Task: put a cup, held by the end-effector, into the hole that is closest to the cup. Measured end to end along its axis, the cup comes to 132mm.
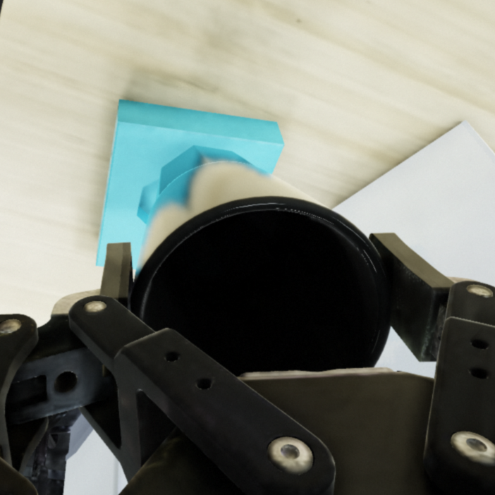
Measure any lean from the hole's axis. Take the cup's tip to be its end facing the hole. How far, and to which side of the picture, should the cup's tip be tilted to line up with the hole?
4° to the right
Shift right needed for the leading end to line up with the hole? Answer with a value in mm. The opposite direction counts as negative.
-11.6
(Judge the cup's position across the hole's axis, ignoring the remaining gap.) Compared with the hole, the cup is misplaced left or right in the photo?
Right
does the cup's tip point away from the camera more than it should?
yes
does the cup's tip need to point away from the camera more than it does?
no
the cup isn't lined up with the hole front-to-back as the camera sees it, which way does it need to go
back, away from the camera
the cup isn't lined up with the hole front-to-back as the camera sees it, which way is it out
forward, toward the camera
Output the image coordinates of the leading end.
x=203, y=193
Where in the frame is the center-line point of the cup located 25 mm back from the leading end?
x=210, y=207
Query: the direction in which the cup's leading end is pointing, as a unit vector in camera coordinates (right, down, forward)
[-0.05, -0.29, 0.96]
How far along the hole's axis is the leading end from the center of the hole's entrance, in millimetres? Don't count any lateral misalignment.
27.3 mm
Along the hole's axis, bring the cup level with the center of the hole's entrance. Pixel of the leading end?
x=199, y=161
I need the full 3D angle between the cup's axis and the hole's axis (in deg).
25
